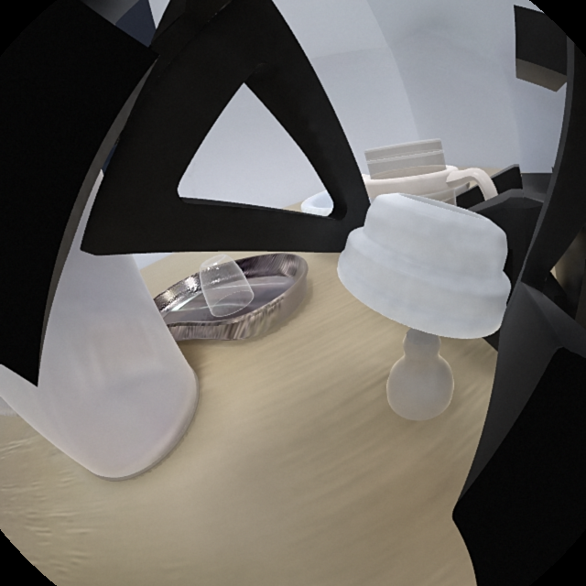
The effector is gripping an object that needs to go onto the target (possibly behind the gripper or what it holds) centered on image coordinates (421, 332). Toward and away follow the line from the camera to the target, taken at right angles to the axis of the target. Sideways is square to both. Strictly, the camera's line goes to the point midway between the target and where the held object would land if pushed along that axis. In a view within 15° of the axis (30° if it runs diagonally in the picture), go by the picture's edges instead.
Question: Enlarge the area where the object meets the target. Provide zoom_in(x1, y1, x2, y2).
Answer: zoom_in(306, 190, 586, 470)
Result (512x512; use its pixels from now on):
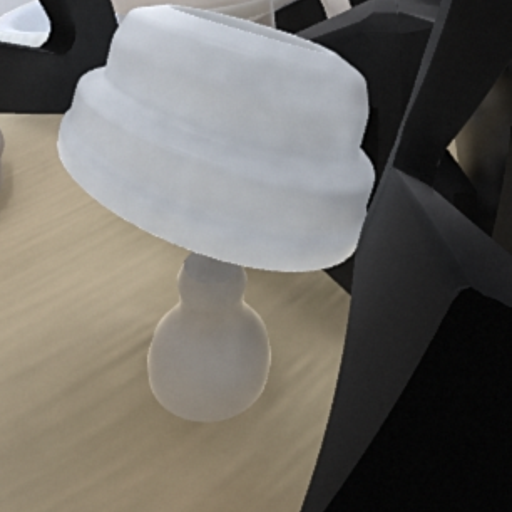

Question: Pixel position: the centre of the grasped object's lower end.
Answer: [213, 173]

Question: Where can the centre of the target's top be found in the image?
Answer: [211, 260]

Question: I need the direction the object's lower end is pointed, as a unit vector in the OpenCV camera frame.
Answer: [-0.08, 0.87, 0.48]

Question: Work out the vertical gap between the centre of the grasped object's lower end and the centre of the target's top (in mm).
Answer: 13 mm

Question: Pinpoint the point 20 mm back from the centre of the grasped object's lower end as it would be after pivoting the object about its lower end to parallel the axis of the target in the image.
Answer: [201, 51]

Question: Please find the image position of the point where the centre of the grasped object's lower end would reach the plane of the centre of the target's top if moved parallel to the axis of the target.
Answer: [216, 238]

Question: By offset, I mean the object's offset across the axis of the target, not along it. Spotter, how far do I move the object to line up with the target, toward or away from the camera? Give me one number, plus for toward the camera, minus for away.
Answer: +6 mm

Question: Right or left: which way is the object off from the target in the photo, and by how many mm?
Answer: Right, 1 mm

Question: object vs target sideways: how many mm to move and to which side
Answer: 1 mm, left
